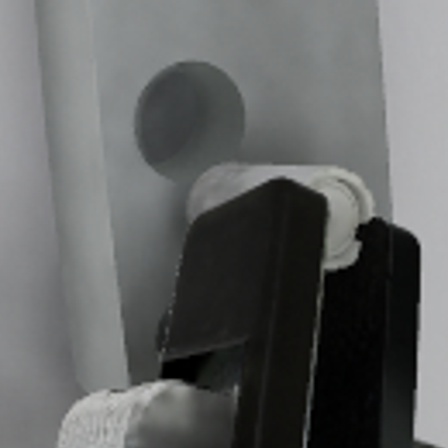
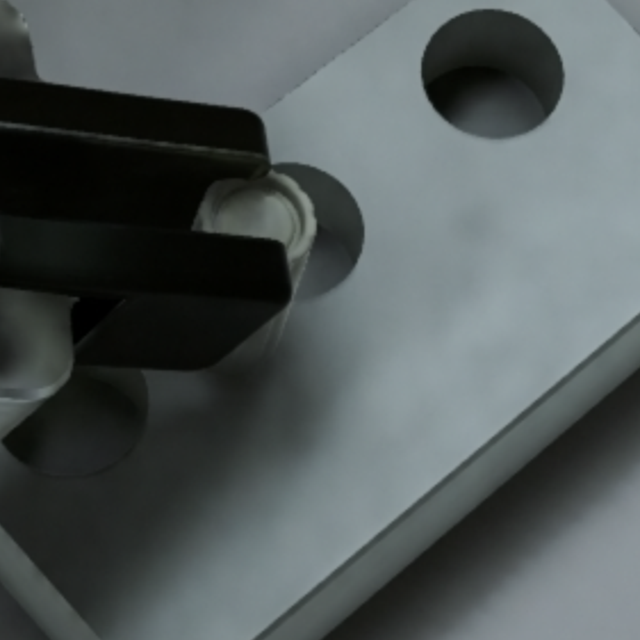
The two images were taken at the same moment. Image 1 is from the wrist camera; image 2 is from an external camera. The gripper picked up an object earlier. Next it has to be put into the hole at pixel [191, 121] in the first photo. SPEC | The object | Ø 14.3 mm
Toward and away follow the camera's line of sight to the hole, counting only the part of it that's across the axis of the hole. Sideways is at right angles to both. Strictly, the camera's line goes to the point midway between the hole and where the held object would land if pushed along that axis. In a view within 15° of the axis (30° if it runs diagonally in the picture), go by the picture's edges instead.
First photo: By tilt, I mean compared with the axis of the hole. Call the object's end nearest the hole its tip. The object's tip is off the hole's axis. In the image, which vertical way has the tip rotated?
Down

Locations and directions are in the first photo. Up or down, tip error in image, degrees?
Down 7.6°

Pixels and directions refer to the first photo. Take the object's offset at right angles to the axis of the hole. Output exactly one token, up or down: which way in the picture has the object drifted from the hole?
down

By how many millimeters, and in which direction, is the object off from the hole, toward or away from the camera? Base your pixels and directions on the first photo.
9.9 mm away from the camera
